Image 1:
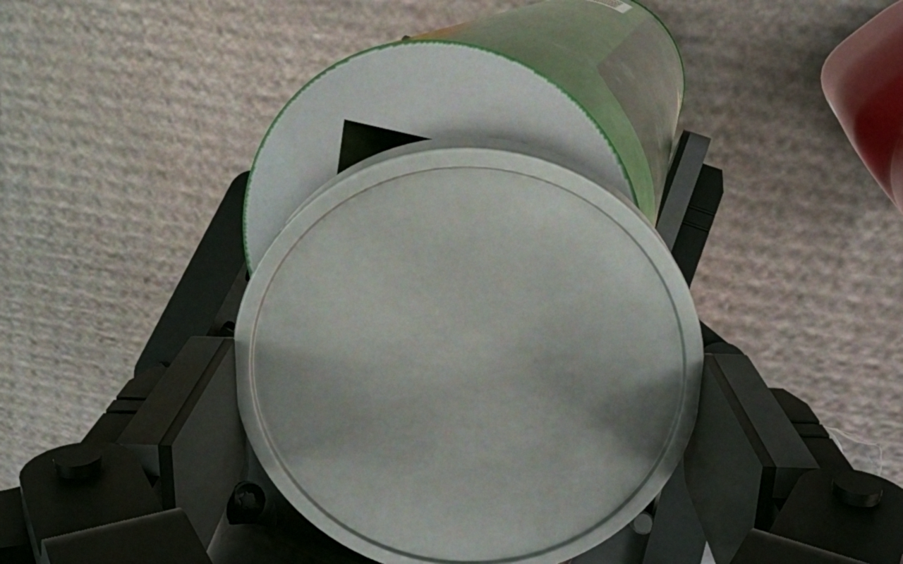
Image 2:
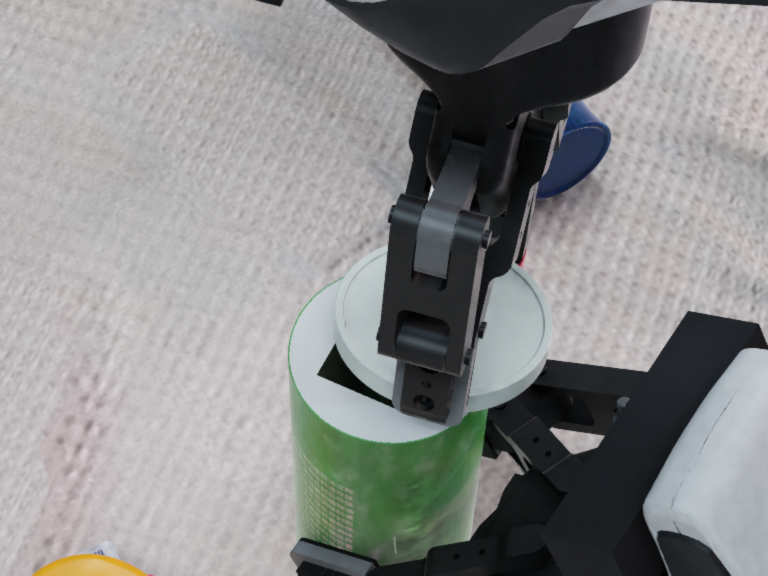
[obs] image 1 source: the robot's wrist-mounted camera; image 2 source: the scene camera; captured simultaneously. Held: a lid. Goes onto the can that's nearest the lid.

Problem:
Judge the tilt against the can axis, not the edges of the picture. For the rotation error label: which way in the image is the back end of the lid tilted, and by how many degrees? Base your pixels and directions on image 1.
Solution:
Right, 12°
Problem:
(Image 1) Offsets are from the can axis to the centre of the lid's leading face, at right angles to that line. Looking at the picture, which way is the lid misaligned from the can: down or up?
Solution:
Down
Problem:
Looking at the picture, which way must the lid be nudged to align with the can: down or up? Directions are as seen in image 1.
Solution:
Up
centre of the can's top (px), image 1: [433, 252]
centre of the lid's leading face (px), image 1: [467, 358]
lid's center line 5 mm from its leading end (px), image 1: [466, 371]
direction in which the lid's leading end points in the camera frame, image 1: [0.04, -0.33, 0.94]
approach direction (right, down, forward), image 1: [0.24, -0.31, 0.92]
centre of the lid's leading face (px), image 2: [441, 331]
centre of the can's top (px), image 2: [391, 352]
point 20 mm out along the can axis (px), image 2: [393, 319]
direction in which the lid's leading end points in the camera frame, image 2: [-0.09, 0.70, 0.71]
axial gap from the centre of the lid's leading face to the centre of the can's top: 8.1 mm
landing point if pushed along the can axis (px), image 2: [440, 344]
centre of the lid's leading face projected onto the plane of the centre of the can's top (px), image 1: [478, 339]
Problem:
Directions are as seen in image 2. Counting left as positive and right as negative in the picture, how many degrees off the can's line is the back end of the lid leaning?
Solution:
-3°
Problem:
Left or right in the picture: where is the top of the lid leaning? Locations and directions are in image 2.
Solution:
Right
